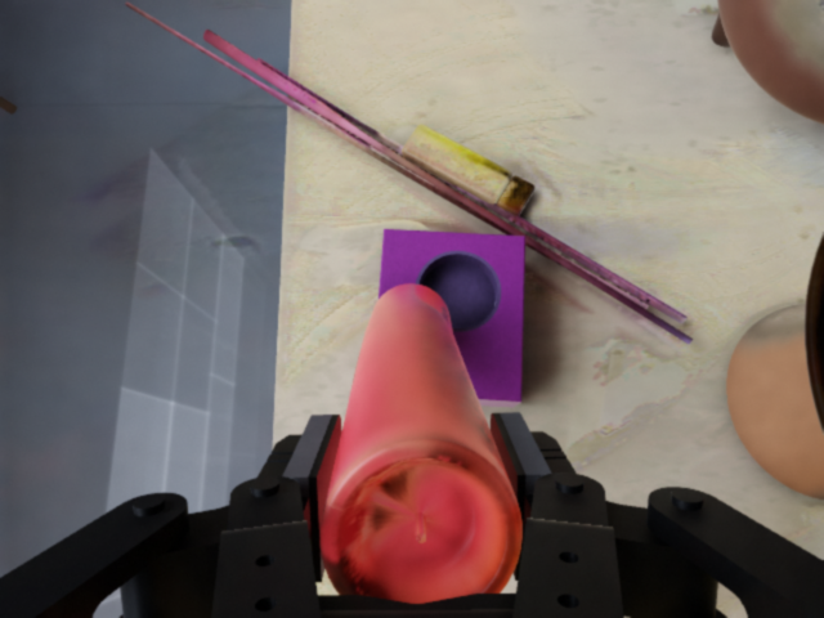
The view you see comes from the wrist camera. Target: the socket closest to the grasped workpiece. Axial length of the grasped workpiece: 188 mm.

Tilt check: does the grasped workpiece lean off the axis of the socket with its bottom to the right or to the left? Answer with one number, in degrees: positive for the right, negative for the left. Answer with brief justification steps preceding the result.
Bottom at x=410, y=321
50 mm back along its center line: x=413, y=347
If it were straight, that would be at x=407, y=294
The difference has a component of 5.4 px to the right
At about 2.53 px/mm, that's 5.4 / 2.53 = 2.1 mm
Its top leans asin(2.1 / 50) = 2° that way, so its bottom points to the left
So: -2
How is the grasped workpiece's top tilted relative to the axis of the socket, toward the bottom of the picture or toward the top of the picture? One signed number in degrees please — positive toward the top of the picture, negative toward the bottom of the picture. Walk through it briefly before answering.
Bottom at x=410, y=321
50 mm back along its center line: x=413, y=347
If it were straight, that would be at x=407, y=294
The difference has a component of 50.3 px toward the bottom of the picture
At about 2.47 px/mm, that's 50.3 / 2.47 = 20.4 mm
Its top leans asin(20.4 / 50) = 24° that way, so its bottom points toward the top of the picture
So: -24
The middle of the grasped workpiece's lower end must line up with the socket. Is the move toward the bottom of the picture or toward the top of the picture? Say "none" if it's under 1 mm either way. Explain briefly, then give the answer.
Bottom at x=410, y=321, socket at x=458, y=290
Gap along the axis ≈ 8.5 mm
Pushed straight in, it lands at x=411, y=325
Its miss has a component of 34.2 px toward the bottom of the picture
Scale that way ≈ 1.99 px/mm
Offset = 34.2 / 1.99 = 17.2 mm
So: Up
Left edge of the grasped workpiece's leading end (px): x=371, y=322
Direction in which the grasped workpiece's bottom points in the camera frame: [-0.02, -0.18, 0.98]
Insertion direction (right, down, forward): [0.03, 0.24, 0.97]
